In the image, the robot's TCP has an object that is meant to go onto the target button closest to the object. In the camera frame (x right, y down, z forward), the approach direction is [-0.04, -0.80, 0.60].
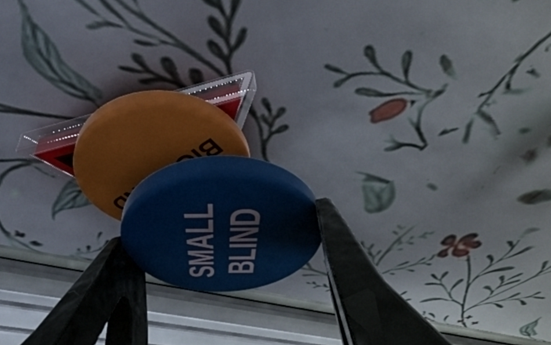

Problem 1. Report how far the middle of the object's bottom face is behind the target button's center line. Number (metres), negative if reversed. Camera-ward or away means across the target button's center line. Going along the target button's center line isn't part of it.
-0.001

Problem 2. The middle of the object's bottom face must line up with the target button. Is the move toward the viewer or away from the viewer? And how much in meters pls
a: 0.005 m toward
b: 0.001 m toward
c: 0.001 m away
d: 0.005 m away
c

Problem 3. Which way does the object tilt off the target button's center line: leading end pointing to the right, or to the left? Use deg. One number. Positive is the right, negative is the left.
2

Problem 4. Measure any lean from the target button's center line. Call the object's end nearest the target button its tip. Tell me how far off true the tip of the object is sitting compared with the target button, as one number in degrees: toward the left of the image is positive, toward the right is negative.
-2°

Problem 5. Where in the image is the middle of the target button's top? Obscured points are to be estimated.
[163, 178]

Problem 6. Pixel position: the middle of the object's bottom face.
[221, 225]

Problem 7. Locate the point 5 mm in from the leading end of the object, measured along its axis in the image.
[221, 241]

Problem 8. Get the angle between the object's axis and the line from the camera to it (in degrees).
52

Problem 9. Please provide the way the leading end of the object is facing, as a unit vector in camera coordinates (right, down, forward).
[0.00, -0.81, 0.59]

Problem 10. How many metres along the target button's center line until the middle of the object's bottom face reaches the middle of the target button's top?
0.018 m

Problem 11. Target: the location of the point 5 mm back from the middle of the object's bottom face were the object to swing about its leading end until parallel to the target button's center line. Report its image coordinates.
[222, 241]

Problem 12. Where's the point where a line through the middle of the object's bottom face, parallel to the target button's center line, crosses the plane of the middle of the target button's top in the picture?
[217, 174]
